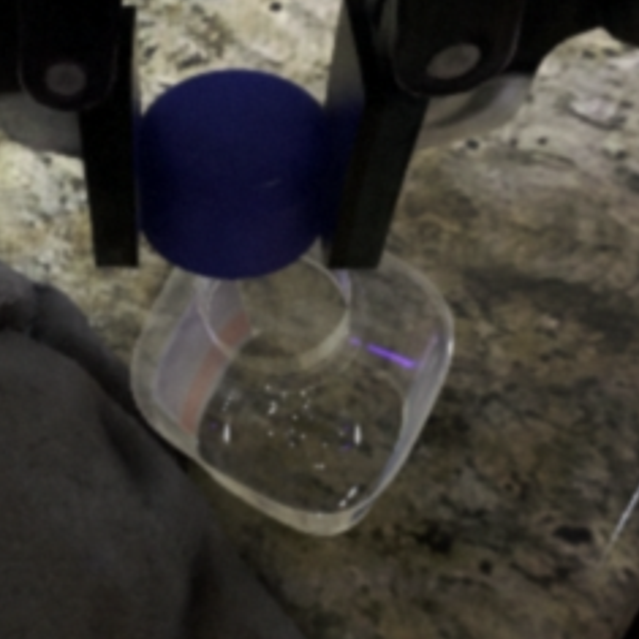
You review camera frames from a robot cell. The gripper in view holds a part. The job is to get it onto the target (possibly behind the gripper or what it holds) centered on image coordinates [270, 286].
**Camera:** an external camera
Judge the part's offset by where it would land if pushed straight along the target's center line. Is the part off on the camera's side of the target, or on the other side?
the other side

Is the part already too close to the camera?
No

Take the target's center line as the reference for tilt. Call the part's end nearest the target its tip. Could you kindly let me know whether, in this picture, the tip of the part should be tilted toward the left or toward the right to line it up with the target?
The tip should be tilted toward the right.

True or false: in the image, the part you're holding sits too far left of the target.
True

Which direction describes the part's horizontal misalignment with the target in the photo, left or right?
Left

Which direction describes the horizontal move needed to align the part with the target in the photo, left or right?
Right

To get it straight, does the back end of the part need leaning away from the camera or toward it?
Toward the camera

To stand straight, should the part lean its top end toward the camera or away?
toward
